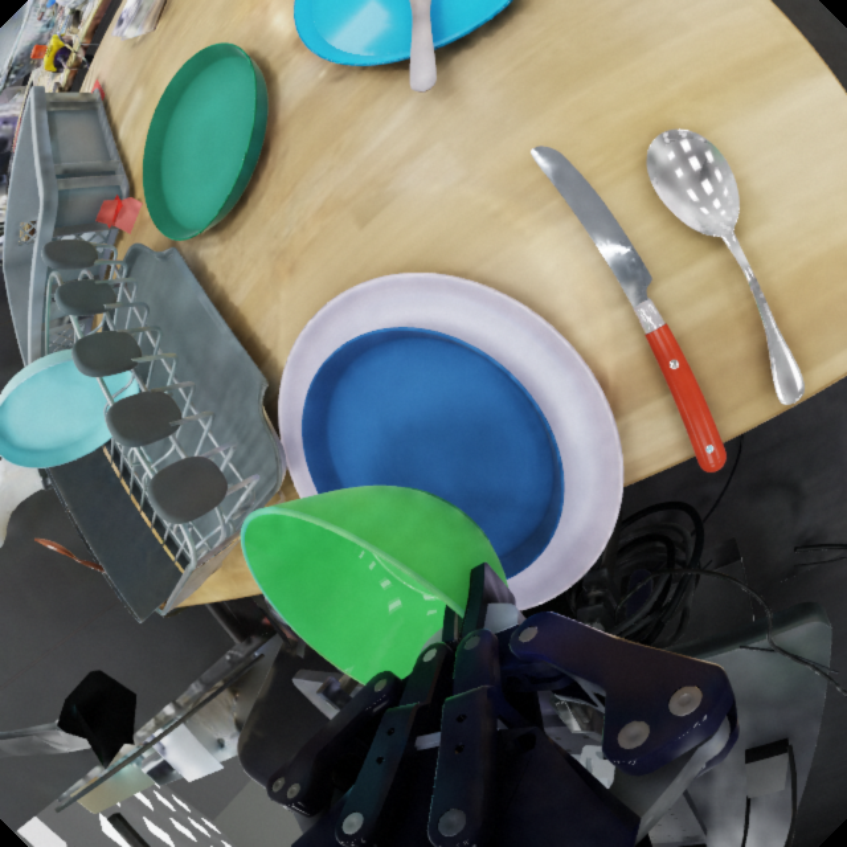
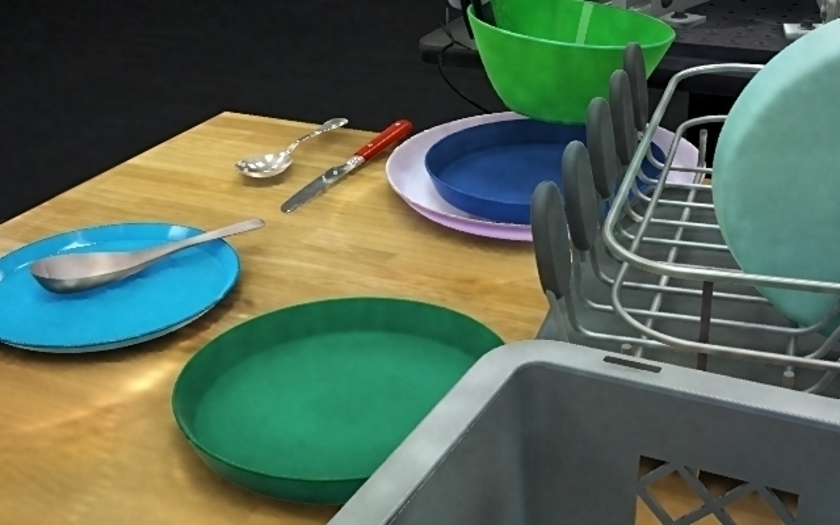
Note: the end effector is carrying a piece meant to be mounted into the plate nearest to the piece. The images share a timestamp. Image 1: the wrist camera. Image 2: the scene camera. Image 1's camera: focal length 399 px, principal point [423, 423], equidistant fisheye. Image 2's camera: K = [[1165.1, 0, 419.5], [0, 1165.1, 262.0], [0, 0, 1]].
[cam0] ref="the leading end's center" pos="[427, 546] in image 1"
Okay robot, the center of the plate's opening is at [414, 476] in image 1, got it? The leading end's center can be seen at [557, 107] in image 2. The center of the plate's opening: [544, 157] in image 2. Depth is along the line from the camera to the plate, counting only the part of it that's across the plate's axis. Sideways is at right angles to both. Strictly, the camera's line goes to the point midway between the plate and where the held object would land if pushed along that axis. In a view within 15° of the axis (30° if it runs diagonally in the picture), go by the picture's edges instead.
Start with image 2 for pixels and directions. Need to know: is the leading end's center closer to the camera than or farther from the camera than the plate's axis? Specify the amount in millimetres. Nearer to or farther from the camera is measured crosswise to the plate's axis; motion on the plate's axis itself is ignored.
farther, 33.2 mm
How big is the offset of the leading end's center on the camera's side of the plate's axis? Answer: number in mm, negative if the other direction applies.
-33.2
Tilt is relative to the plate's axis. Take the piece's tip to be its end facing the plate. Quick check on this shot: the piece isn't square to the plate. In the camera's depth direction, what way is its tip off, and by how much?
Toward the camera, 2°
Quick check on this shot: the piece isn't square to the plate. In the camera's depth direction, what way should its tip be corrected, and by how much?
Away from the camera, 2°
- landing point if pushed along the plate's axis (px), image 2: [557, 143]
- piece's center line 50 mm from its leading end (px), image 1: [381, 610]
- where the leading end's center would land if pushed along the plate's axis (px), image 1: [447, 519]
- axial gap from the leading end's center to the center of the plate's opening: 29.7 mm
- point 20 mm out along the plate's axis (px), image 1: [399, 492]
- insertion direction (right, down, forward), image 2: [0.04, 0.90, 0.43]
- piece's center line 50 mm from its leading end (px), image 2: [567, 44]
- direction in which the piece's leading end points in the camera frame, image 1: [0.47, -0.46, 0.75]
